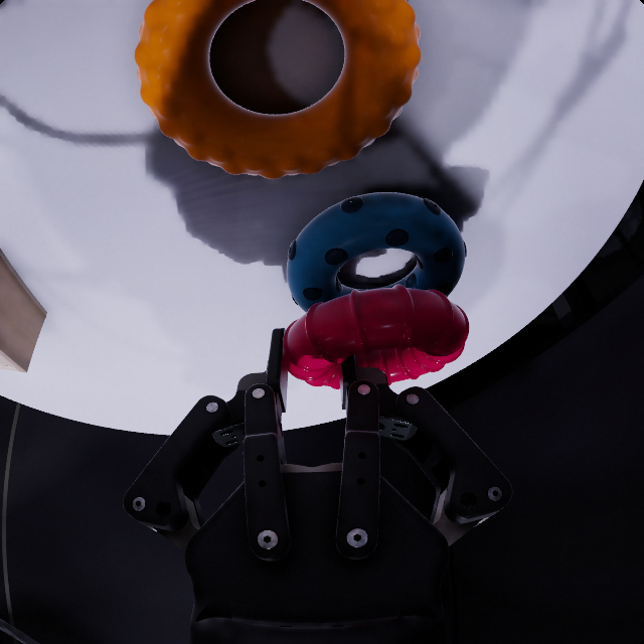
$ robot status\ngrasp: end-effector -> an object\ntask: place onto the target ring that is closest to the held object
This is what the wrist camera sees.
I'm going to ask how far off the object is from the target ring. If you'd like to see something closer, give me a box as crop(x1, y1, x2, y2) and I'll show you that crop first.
crop(180, 100, 520, 440)
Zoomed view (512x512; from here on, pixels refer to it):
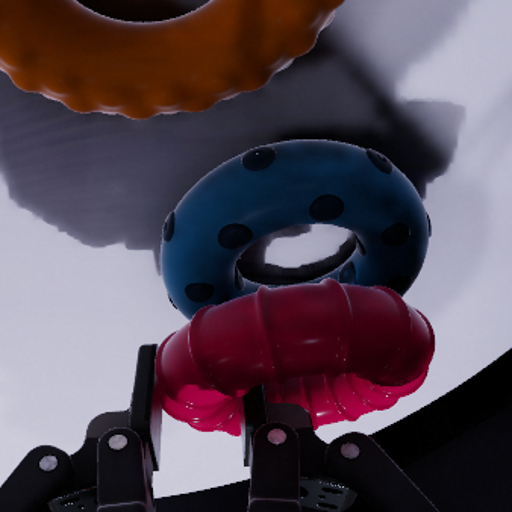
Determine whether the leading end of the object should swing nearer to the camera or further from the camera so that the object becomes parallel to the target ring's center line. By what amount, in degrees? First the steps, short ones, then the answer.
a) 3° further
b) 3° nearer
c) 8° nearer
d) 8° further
Leading end at (289, 335)
20 mm back along its center line: (298, 390)
If it were straight, that would be at (299, 386)
The difference has a component of 3.4 px further from the camera
At about 1.26 px/mm, that's 3.4 / 1.26 = 2.7 mm
Its tail end leans asin(2.7 / 20) = 8° that way, so its leading end points nearer to the camera
Answer: d
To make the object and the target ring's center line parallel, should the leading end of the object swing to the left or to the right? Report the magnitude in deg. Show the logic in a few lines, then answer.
Leading end at (289, 335)
20 mm back along its center line: (298, 390)
If it were straight, that would be at (299, 386)
The difference has a component of 2.3 px to the left
At about 3.04 px/mm, that's 2.3 / 3.04 = 0.8 mm
Its tail end leans asin(0.8 / 20) = 2° that way, so its leading end points to the right
Answer: 2° left
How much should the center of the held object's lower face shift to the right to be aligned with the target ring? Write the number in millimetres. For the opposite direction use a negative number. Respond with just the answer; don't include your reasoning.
8.7
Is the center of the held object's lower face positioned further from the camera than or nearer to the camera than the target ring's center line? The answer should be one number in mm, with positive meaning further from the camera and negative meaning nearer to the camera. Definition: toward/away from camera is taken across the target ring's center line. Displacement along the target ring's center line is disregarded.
13.2
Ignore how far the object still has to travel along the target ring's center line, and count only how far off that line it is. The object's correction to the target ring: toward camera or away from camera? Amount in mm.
Toward camera, 13.2 mm.
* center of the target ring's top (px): (305, 290)
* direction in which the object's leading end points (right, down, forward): [-0.08, -0.91, 0.41]
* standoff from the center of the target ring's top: 7.7 mm
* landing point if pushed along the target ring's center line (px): (286, 316)
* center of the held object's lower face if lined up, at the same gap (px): (310, 308)
